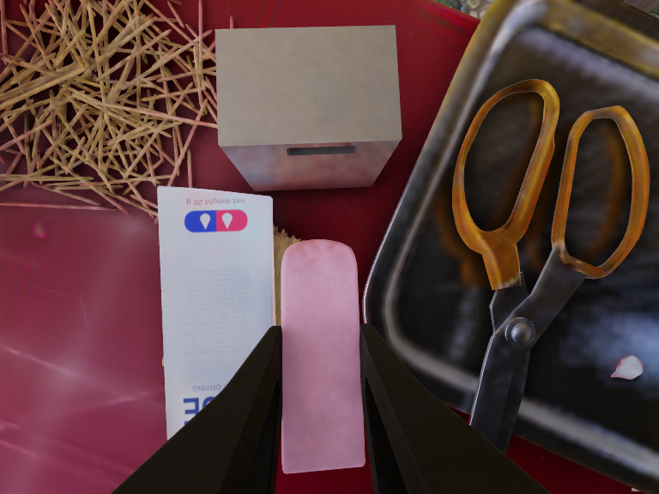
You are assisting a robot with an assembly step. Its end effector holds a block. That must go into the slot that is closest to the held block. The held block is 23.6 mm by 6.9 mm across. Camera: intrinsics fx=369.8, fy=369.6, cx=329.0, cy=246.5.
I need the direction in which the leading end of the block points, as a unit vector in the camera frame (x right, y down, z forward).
[-0.03, -0.98, 0.18]
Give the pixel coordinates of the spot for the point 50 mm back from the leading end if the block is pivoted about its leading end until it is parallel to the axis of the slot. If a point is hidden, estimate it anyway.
(325,401)
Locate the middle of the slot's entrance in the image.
(322,150)
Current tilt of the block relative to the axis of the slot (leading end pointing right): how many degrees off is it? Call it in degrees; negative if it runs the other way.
+1
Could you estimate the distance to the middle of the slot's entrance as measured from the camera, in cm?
13.6 cm
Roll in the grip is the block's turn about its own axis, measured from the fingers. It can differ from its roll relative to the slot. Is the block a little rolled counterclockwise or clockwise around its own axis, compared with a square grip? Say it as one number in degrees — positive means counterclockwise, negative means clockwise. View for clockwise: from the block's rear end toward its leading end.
-7
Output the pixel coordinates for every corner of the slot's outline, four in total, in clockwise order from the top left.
(285,148), (358,145), (355,153), (287,155)
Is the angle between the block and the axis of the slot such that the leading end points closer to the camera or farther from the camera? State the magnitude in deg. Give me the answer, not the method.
farther, 6°
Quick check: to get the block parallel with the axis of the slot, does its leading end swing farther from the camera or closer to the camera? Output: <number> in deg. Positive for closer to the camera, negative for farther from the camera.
+6
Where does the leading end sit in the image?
(318,240)
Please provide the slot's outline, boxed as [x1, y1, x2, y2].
[285, 145, 358, 155]
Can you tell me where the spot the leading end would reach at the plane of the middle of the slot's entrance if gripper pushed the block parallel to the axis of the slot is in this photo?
(313,139)
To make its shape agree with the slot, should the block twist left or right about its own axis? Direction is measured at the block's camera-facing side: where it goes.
left
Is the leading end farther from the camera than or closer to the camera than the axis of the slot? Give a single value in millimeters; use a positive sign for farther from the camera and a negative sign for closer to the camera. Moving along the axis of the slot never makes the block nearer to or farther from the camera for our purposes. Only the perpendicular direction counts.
-11
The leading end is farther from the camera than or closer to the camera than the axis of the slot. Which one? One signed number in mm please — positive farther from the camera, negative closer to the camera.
-11
